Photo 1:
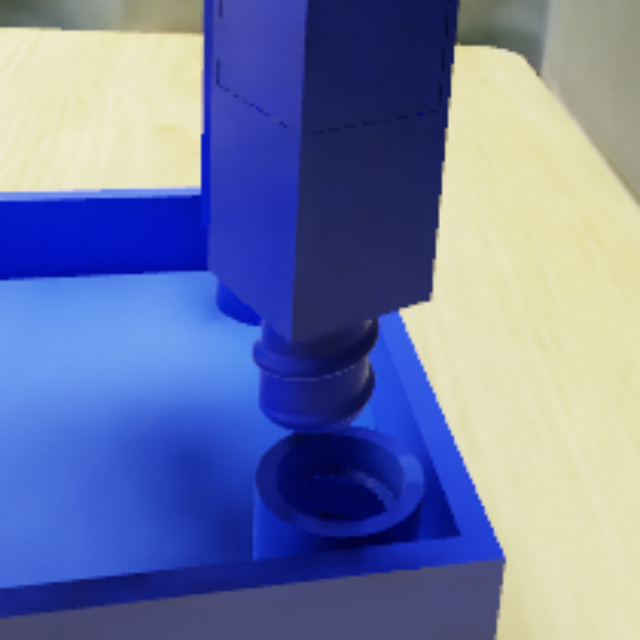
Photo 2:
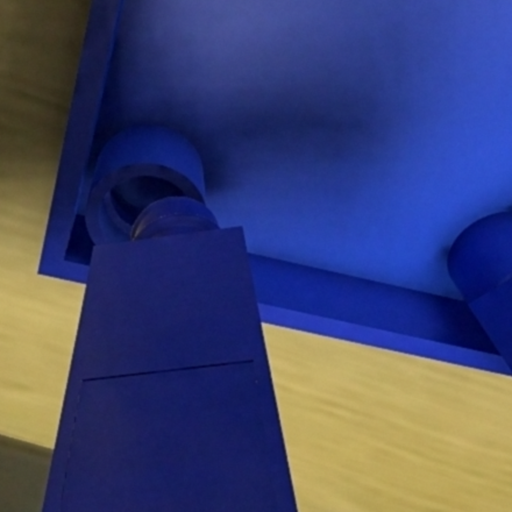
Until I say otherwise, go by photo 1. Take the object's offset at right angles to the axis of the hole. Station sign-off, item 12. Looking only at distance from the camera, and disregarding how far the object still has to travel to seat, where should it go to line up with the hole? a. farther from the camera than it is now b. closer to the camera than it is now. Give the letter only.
b
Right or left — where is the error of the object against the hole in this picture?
Left
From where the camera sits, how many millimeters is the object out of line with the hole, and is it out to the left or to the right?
6.2 mm, to the left
